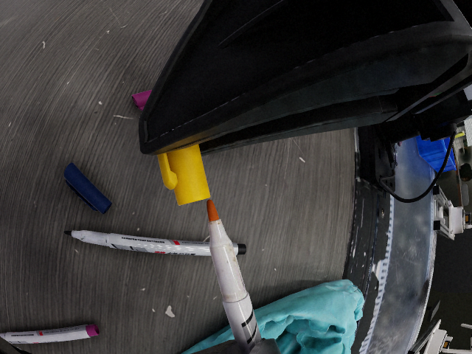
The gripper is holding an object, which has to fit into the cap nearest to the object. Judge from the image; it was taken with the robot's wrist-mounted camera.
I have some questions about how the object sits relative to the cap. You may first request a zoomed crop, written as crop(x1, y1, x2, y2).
crop(130, 170, 250, 290)
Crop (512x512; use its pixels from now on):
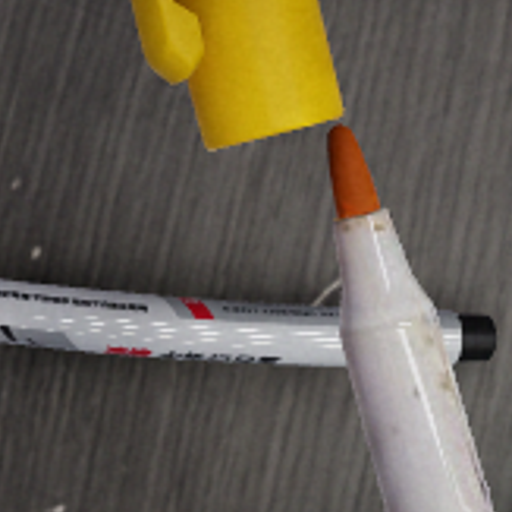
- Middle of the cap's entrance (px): (275, 133)
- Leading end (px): (337, 124)
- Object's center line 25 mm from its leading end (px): (414, 420)
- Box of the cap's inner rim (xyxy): [216, 118, 333, 148]
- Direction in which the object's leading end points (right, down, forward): [-0.24, -0.96, 0.12]
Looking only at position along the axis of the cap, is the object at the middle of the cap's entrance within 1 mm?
Yes
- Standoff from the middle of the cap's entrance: 0.6 mm
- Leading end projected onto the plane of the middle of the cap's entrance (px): (335, 117)
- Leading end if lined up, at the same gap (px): (277, 141)
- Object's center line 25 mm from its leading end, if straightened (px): (418, 413)
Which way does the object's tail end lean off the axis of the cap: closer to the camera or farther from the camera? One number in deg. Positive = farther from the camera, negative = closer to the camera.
-3
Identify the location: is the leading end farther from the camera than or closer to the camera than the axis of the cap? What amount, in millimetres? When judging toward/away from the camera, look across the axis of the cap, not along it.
Hard to tell from this view: somewhere between 5.0 mm closer and 21.0 mm farther. A closer look or another angle would help.
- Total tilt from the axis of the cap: 4 degrees
